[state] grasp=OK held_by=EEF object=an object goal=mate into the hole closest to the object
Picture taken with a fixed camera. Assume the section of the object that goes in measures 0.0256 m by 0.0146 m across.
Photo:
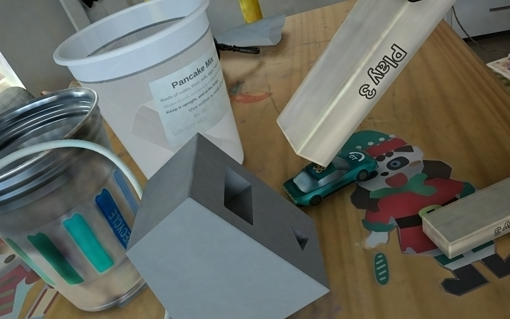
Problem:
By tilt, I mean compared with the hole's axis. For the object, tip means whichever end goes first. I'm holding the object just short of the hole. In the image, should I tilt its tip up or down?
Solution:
Up
